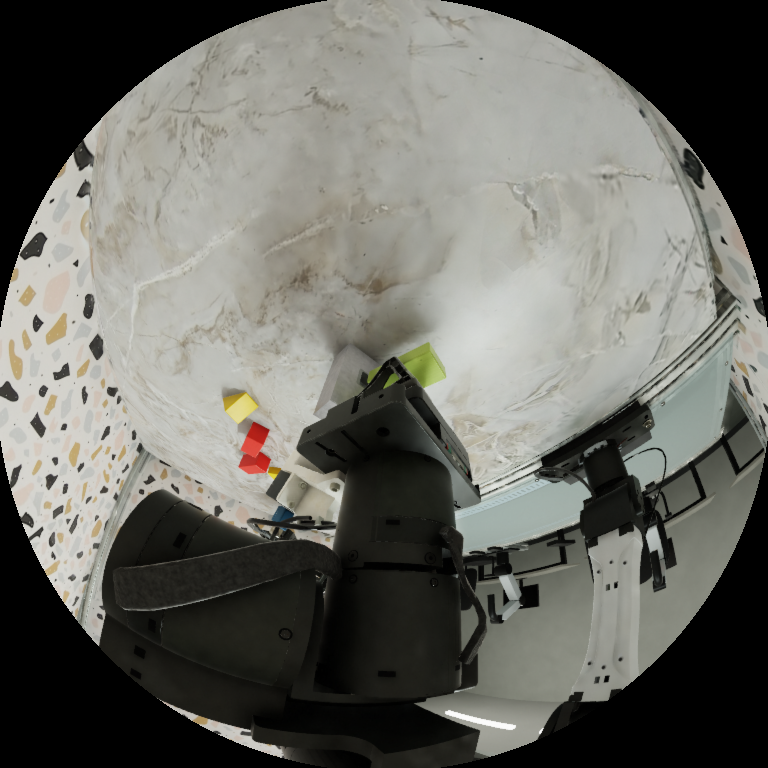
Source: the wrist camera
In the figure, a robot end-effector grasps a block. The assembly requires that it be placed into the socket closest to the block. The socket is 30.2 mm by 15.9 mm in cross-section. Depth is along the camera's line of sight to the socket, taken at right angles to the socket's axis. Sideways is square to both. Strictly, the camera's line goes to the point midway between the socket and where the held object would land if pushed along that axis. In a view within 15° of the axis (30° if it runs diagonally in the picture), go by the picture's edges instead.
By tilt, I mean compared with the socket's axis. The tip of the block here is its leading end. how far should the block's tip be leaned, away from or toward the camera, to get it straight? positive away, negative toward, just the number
+11°
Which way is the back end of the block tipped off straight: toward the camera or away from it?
The back end is tipped away from the camera.
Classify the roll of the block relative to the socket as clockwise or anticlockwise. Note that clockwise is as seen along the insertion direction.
clockwise
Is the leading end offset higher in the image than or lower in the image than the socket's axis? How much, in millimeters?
lower, 3.0 mm
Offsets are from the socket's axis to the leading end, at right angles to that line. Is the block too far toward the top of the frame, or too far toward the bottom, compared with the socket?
Too far toward the bottom
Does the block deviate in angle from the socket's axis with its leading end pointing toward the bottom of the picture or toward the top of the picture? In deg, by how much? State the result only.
up, 10°
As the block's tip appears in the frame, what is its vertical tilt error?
Tip tilted up
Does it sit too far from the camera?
No.
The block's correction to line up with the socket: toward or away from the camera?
Away
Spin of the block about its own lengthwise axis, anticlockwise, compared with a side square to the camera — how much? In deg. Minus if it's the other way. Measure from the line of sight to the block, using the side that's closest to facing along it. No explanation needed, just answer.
31
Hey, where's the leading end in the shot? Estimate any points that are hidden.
(377, 388)
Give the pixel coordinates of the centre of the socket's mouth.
(374, 386)
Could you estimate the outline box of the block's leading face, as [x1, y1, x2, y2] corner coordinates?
[366, 371, 387, 405]
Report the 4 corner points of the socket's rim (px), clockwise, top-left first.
(362, 371), (387, 388), (385, 401), (359, 383)
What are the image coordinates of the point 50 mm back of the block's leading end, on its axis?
(429, 364)
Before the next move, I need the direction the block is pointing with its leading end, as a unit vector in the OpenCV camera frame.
[-0.83, 0.39, 0.40]
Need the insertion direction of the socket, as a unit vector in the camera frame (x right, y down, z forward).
[-0.66, 0.48, 0.57]
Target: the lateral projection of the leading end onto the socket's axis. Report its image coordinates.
(377, 383)
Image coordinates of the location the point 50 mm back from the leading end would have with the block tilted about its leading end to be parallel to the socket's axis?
(420, 357)
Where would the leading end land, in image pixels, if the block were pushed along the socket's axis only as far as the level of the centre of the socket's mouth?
(373, 390)
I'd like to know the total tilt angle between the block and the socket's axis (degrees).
15°
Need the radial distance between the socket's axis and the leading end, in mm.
5.3 mm
